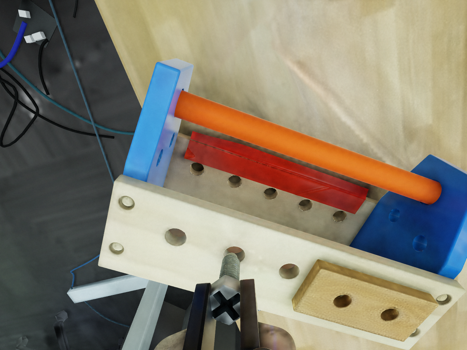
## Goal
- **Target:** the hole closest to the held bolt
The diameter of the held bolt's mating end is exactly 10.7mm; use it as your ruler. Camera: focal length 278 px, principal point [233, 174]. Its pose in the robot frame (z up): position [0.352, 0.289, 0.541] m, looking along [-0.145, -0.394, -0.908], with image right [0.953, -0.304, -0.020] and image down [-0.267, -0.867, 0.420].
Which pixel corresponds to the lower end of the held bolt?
[231, 257]

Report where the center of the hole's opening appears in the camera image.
[234, 255]

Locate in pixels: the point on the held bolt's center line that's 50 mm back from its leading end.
[226, 304]

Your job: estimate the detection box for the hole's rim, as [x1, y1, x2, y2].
[223, 246, 244, 263]

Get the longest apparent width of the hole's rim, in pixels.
21 px

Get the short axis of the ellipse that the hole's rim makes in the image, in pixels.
16 px

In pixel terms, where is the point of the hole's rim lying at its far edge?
[234, 263]

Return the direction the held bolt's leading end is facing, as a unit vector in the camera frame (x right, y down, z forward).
[0.04, -0.13, 0.99]

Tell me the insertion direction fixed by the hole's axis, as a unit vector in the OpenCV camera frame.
[0.02, -0.42, 0.91]

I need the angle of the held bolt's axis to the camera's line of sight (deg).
24°

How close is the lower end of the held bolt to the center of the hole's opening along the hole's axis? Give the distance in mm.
7.6 mm

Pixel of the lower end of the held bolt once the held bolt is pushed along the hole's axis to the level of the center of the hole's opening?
[231, 249]

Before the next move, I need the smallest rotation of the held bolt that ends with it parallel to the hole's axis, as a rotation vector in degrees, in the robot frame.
[17, -4, 0]

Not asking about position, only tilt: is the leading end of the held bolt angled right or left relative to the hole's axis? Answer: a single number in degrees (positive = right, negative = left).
2

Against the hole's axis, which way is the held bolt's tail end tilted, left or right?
left

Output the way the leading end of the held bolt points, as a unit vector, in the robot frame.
[-0.07, -0.29, -0.95]

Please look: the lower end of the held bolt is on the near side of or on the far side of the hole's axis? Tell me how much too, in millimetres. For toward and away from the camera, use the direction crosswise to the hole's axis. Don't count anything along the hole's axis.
near side, 4.5 mm

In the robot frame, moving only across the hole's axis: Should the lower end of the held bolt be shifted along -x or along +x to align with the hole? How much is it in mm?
+x, 0.2 mm

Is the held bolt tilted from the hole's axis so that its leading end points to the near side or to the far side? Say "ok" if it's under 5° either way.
far side

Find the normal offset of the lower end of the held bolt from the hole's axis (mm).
4.8 mm
